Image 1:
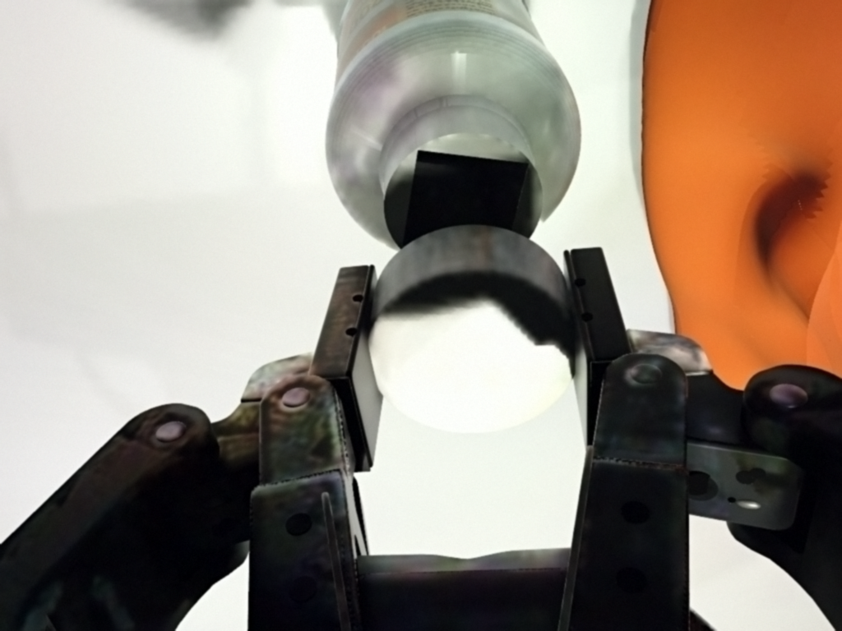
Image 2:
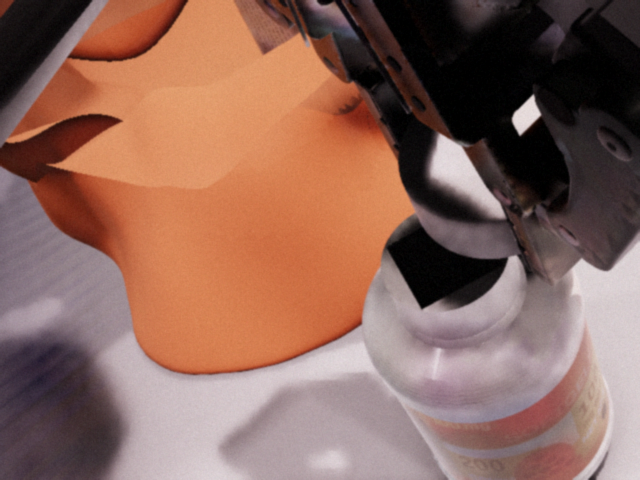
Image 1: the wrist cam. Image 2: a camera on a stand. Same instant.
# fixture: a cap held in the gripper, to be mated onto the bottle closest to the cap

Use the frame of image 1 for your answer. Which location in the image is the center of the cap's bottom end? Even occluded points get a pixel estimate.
[470, 310]

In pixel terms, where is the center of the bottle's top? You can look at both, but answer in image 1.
[463, 207]

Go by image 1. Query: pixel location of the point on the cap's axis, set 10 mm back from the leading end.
[471, 341]

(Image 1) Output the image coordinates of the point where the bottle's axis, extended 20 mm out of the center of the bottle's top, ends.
[473, 265]

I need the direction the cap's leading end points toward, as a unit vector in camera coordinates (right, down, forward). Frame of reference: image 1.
[0.03, -0.60, 0.80]

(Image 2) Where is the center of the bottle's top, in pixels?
[443, 254]

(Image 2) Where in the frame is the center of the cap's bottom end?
[497, 184]

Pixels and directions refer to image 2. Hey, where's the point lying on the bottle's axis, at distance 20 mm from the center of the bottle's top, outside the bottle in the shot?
[420, 204]

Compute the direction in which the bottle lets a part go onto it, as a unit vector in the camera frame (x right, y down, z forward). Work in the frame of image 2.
[0.34, 0.56, 0.76]

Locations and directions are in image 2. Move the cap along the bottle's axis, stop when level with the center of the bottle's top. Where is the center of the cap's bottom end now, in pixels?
[504, 205]

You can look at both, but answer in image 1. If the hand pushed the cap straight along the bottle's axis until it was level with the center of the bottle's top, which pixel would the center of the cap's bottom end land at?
[466, 286]

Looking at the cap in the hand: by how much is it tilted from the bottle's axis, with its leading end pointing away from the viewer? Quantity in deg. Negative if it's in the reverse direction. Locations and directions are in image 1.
1

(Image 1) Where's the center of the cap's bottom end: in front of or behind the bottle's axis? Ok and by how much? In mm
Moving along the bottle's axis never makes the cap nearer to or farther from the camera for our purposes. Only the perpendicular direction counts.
18.6 mm behind

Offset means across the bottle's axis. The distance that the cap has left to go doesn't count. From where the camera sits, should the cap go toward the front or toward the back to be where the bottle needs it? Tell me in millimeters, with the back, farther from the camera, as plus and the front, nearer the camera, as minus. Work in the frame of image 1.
-18.6 mm
